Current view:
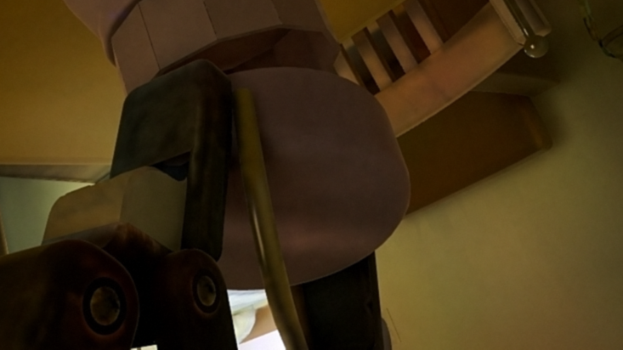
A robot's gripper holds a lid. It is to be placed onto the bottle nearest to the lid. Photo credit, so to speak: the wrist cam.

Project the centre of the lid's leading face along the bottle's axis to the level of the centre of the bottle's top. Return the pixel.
(237, 88)
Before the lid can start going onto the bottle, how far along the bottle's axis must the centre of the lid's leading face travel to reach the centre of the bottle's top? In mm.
19 mm
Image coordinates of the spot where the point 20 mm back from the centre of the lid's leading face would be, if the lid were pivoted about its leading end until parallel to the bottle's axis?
(294, 240)
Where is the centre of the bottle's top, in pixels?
(238, 87)
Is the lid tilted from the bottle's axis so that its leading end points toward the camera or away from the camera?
Away
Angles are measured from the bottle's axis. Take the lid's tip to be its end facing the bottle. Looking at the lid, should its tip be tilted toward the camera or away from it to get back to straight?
toward
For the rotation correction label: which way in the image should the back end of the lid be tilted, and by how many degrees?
Right, 8.6°
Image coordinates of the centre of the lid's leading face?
(263, 157)
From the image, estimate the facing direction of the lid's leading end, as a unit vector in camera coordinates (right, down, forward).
[-0.14, -0.74, 0.66]
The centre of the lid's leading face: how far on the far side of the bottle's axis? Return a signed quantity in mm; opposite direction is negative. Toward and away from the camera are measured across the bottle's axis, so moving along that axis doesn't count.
0
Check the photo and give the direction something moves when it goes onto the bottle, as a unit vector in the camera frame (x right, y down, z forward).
[-0.34, -0.87, 0.35]
